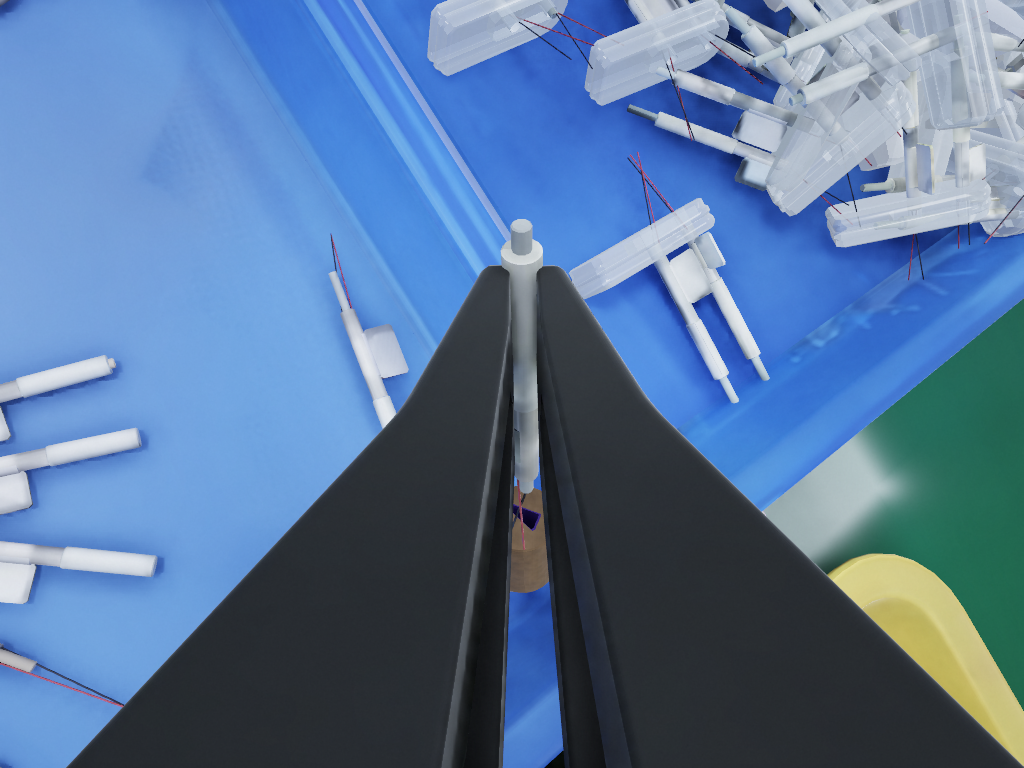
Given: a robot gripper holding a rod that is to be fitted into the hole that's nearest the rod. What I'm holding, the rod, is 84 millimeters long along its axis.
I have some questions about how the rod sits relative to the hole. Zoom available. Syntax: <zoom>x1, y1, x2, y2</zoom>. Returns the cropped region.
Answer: <zoom>430, 470, 580, 620</zoom>
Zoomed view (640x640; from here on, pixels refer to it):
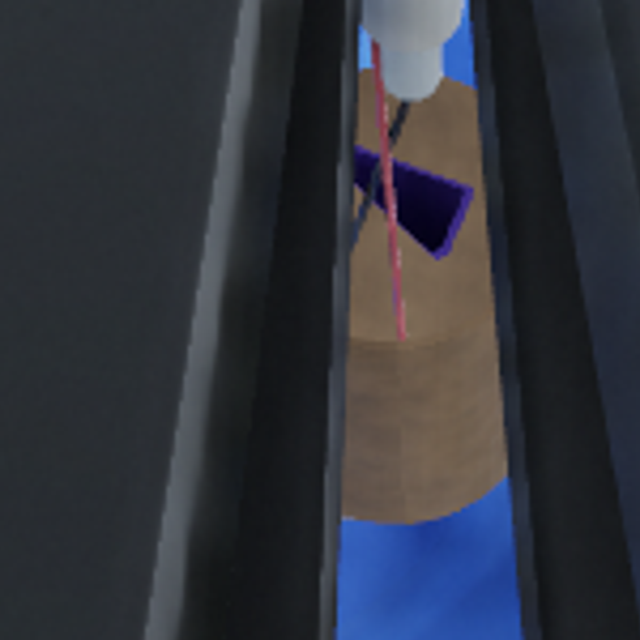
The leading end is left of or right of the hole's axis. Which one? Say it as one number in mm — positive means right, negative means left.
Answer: -1.5
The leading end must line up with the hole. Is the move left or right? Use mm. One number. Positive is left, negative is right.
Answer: -1.5
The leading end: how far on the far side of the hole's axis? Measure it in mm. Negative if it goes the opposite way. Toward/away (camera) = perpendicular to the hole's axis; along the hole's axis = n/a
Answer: -8.4
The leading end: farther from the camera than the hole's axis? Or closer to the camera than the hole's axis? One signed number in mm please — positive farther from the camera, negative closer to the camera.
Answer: -8.4
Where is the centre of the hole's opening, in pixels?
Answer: (388, 199)
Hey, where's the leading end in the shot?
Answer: (364, 323)
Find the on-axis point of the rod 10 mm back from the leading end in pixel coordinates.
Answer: (359, 223)
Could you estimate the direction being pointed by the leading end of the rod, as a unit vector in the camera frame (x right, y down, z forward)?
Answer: [0.03, 0.64, 0.77]
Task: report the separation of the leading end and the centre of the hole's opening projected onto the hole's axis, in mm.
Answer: 2.8 mm
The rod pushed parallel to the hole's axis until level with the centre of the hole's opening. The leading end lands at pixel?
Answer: (365, 350)
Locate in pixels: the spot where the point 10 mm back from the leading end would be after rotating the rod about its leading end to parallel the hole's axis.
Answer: (358, 220)
